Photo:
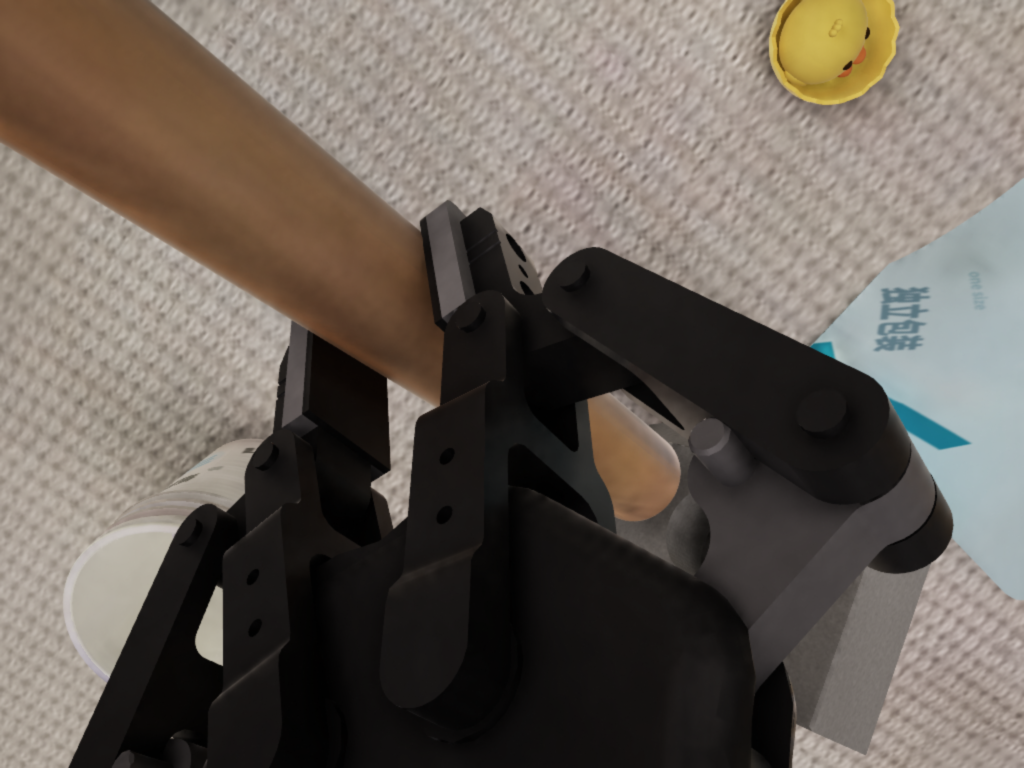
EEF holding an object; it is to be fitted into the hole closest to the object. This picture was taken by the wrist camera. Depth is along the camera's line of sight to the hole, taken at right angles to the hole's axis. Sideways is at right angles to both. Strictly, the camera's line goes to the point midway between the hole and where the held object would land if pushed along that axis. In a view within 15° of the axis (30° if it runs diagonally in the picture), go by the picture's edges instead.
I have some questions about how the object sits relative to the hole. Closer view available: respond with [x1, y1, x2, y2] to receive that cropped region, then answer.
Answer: [540, 370, 830, 660]
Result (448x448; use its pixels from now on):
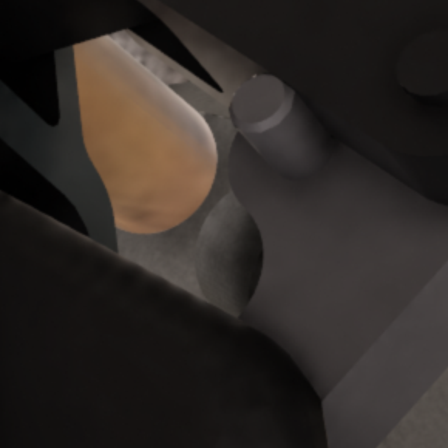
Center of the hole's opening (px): (262, 248)
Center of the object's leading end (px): (152, 166)
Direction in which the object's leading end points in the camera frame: [0.52, 0.38, 0.76]
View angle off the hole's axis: 34°
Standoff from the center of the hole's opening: 21.0 mm
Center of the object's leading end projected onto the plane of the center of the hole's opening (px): (204, 203)
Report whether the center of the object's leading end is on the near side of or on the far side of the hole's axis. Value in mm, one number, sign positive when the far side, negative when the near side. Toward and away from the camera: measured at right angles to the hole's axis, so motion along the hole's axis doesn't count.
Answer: 18.0
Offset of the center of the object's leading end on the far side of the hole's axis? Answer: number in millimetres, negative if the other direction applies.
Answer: 18.0
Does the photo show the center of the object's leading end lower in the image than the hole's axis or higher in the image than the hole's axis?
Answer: Higher
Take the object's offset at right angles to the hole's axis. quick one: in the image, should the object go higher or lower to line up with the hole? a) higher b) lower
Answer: b
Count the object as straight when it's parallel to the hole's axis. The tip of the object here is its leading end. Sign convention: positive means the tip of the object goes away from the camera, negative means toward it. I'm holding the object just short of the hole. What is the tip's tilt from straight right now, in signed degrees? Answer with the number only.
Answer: 10
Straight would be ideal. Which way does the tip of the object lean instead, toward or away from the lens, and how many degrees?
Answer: Away from the lens, 10°
